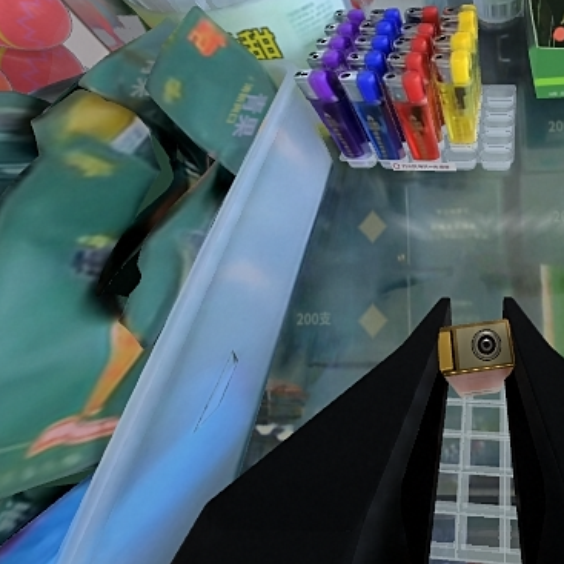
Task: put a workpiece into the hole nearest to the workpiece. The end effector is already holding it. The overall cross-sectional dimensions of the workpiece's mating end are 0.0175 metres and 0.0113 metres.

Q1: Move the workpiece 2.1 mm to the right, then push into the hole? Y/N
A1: No. Swing the workpiece's tail end 4° to the left, pivoting on its lower end. Roll it 9° clockwise, as seen from its tail end. Then make that move, and push it straight in.
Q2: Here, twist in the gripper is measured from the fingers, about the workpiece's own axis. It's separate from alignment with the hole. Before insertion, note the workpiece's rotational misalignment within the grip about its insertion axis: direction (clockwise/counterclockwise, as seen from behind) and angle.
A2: Counterclockwise, 8°
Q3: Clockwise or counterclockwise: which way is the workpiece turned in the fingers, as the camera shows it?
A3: counterclockwise
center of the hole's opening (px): (485, 385)
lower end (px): (478, 380)
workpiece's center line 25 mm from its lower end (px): (478, 374)
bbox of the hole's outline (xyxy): [466, 371, 504, 401]
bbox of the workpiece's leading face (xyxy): [457, 364, 500, 398]
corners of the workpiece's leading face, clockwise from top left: (457, 369), (495, 364), (500, 392), (460, 398)
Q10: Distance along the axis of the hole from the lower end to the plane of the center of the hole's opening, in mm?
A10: Can't tell exactly when looking along the axis: probably 17 to 37 mm. A look from the side would settle it.
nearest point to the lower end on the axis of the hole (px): (483, 381)
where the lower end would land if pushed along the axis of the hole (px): (481, 385)
